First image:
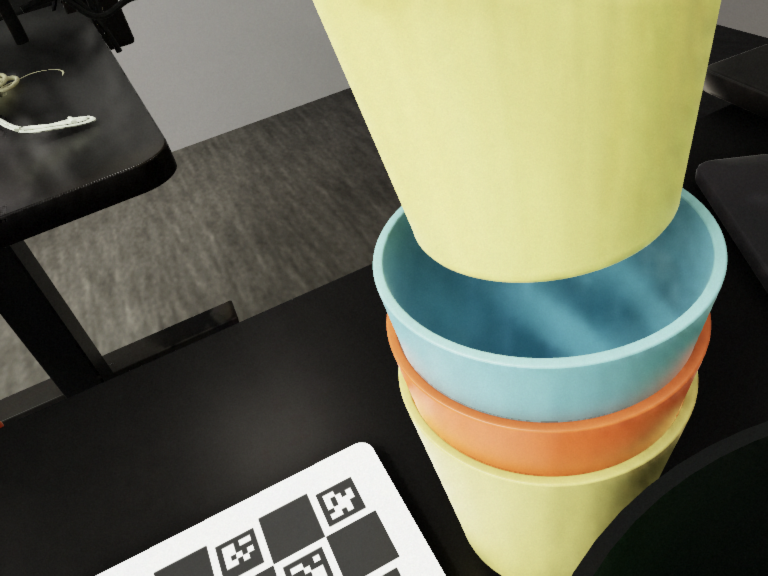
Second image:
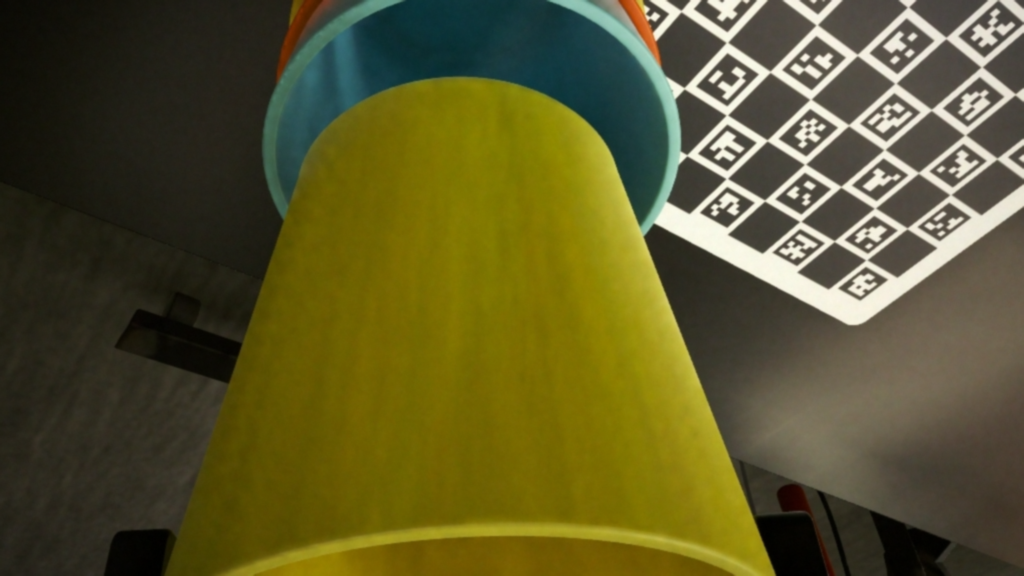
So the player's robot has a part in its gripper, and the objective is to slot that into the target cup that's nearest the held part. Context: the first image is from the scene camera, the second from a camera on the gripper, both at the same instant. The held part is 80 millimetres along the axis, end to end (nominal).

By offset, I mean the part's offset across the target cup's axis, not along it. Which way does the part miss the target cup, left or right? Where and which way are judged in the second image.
left

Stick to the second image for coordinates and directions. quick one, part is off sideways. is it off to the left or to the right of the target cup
to the left

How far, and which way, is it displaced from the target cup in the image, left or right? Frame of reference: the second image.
3 mm left

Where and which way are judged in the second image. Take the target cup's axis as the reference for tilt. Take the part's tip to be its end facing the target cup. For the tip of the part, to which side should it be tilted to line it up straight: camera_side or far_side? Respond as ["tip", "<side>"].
["tip", "far_side"]

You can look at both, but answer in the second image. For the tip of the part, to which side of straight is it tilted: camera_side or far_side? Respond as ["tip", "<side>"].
["tip", "camera_side"]

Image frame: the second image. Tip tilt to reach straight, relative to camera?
5° away from the camera.

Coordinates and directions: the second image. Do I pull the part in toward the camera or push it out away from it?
Pull it in toward the camera, 1 mm.
